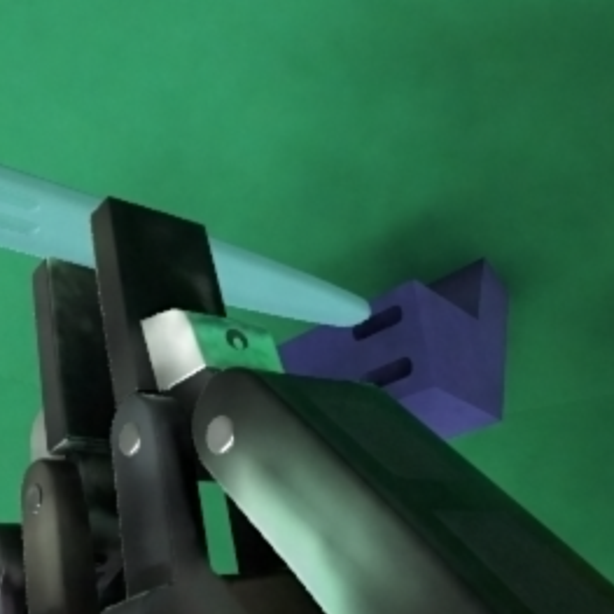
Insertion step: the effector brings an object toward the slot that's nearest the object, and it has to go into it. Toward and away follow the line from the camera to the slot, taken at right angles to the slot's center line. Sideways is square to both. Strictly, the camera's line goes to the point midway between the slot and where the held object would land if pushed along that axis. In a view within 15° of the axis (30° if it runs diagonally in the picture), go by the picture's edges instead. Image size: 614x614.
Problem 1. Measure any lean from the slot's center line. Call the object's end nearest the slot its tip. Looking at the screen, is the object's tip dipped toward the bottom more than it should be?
No
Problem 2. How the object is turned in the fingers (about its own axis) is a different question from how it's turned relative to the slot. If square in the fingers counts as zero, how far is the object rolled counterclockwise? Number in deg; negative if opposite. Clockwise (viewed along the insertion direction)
0
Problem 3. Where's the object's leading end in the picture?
(365, 316)
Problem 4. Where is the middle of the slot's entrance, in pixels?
(376, 323)
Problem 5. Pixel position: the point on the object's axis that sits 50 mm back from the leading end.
(203, 268)
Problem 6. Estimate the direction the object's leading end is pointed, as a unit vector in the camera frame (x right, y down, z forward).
[0.78, 0.21, 0.59]
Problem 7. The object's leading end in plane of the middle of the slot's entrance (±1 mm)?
no
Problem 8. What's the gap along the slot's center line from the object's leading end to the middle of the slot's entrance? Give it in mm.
4.0 mm
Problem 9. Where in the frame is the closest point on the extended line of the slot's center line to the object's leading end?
(367, 317)
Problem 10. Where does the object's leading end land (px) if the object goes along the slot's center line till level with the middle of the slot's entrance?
(374, 321)
